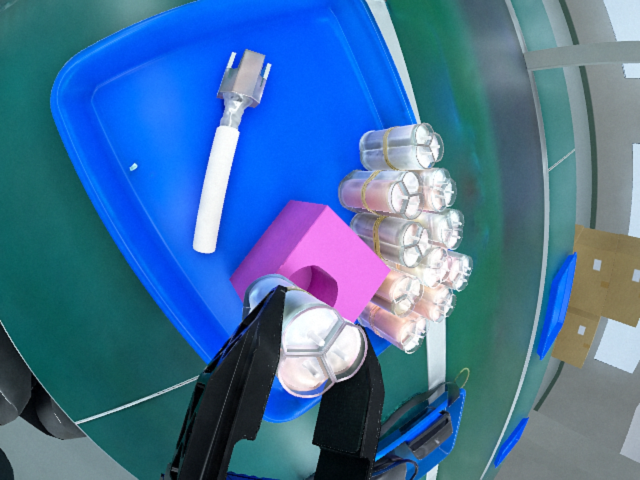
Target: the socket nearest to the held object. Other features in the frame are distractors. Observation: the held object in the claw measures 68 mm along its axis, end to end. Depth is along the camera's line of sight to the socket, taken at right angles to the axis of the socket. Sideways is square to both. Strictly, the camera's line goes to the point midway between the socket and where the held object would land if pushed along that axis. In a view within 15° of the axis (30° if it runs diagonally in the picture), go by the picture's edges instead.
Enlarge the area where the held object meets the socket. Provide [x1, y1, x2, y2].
[150, 210, 390, 450]
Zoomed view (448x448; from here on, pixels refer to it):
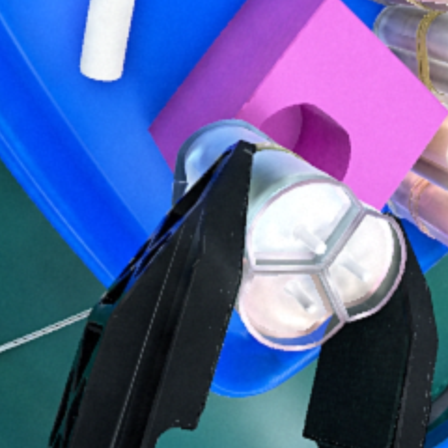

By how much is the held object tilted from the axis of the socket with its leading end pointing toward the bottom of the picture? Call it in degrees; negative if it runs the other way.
3

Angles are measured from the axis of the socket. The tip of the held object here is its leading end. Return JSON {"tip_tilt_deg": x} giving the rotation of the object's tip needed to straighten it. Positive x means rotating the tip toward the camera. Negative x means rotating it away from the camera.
{"tip_tilt_deg": 10}

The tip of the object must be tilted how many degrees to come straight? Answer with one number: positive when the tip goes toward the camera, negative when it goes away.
+10°

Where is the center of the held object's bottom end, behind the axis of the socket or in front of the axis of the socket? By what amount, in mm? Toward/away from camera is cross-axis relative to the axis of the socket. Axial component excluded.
In front, 17 mm

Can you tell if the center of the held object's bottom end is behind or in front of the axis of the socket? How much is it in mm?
In front, 17 mm
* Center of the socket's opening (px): (299,161)
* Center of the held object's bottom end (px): (232,184)
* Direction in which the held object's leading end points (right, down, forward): [-0.40, -0.02, 0.92]
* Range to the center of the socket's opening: 17.2 cm
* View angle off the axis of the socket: 34 degrees
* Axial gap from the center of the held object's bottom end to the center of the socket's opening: 9 mm
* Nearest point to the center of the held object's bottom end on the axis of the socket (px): (312,172)
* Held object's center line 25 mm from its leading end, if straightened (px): (265,223)
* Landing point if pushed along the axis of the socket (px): (222,172)
